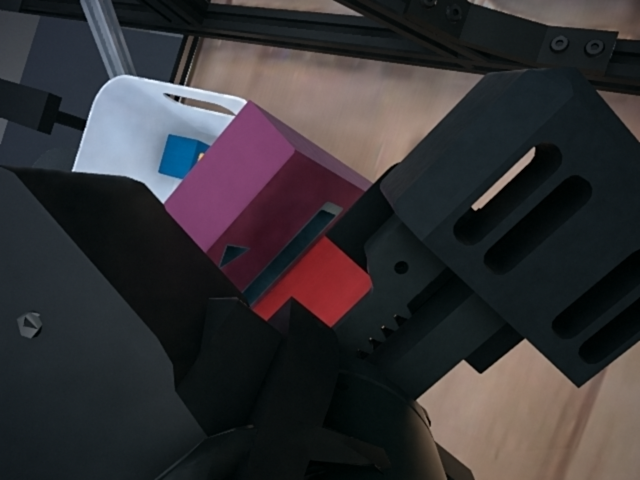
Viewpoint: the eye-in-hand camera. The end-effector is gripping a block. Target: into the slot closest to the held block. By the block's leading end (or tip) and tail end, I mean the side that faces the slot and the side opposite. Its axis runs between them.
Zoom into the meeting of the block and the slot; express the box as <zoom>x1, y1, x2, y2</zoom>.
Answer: <zoom>160, 160, 400, 400</zoom>
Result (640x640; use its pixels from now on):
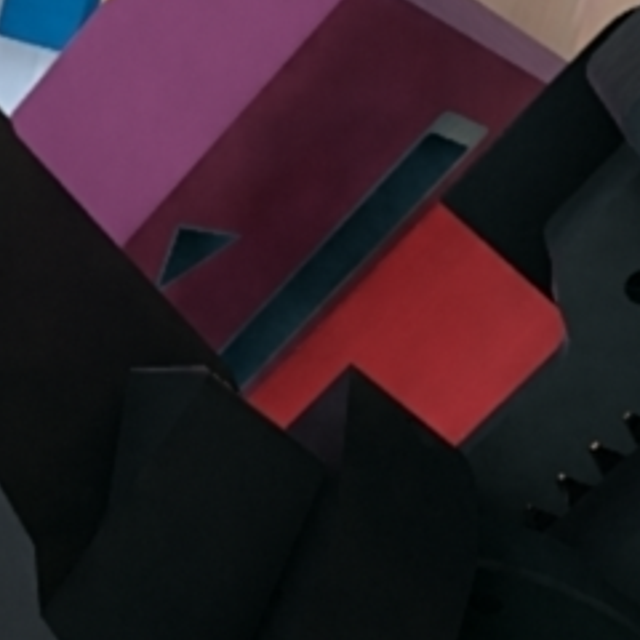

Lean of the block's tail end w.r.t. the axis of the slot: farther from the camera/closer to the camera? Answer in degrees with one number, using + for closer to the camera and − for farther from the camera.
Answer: -1

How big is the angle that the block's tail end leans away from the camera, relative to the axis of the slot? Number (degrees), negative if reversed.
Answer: 1

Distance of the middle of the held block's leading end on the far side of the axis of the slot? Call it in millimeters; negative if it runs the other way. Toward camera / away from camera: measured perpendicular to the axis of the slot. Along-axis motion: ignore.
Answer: -3

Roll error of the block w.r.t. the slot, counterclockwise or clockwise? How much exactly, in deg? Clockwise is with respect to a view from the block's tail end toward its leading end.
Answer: clockwise, 1°

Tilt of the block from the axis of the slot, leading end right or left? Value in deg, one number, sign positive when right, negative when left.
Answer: -1

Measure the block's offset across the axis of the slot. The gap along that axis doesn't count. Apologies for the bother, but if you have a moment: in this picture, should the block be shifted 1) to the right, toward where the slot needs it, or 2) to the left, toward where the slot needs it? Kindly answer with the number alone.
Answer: 2

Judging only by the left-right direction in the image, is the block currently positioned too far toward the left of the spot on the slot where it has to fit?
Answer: No
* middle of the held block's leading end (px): (362, 302)
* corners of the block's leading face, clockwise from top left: (474, 162), (509, 176), (265, 425), (216, 429)
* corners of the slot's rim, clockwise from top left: (430, 130), (470, 147), (235, 392), (182, 394)
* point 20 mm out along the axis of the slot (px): (397, 361)
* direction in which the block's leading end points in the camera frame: [-0.61, -0.70, 0.37]
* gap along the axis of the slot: 10 mm
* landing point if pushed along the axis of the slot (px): (328, 259)
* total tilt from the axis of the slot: 1°
